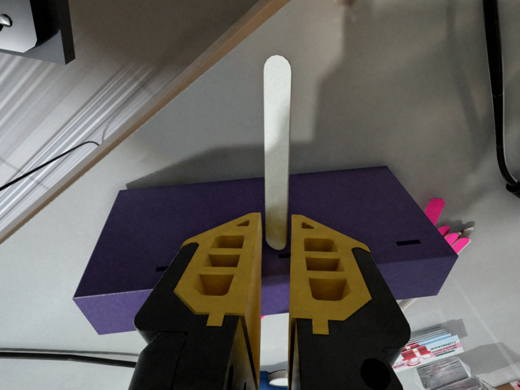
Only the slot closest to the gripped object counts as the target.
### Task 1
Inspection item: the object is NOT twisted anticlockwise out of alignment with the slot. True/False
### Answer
True
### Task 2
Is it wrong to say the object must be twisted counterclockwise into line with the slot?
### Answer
No
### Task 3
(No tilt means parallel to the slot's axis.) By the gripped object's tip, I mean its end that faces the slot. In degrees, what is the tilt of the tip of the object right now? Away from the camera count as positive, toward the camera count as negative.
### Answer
-7.9°
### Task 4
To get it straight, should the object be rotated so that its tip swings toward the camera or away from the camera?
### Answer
Away from the camera
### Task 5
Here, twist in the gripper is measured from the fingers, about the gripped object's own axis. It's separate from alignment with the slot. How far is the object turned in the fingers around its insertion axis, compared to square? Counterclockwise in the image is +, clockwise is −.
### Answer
-23.6°
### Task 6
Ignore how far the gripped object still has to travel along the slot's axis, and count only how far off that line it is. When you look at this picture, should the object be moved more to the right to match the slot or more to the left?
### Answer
right
